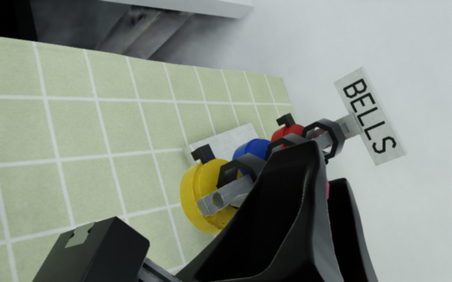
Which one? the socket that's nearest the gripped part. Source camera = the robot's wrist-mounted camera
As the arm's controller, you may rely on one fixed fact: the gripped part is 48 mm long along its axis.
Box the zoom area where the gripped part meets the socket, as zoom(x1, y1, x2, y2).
zoom(180, 150, 280, 250)
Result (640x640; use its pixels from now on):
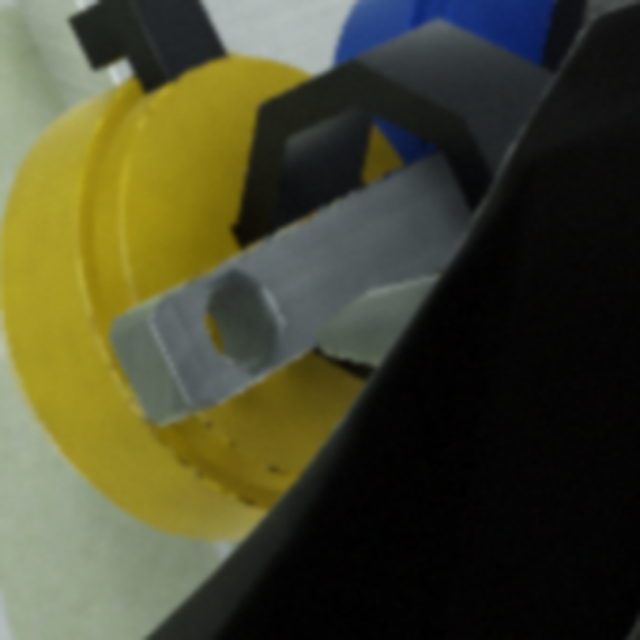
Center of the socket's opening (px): (243, 321)
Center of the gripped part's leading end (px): (324, 339)
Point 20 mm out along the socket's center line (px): (427, 246)
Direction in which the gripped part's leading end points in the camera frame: [-0.70, 0.27, 0.67]
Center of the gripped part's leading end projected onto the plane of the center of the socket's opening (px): (243, 371)
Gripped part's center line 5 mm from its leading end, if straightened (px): (371, 321)
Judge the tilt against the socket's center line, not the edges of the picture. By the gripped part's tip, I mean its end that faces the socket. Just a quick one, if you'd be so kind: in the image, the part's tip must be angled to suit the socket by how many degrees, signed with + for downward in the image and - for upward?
+6°
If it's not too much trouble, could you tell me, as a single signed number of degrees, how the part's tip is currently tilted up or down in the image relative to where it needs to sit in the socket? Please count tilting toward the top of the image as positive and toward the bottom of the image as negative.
+6°
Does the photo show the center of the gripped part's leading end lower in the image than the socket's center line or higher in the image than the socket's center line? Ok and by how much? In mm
3.5 mm lower
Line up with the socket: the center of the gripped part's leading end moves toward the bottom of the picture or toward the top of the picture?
Up
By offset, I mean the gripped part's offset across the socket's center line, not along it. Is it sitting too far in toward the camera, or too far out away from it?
Too far in toward the camera
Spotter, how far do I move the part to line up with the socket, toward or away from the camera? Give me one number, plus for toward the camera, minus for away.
-2.0 mm
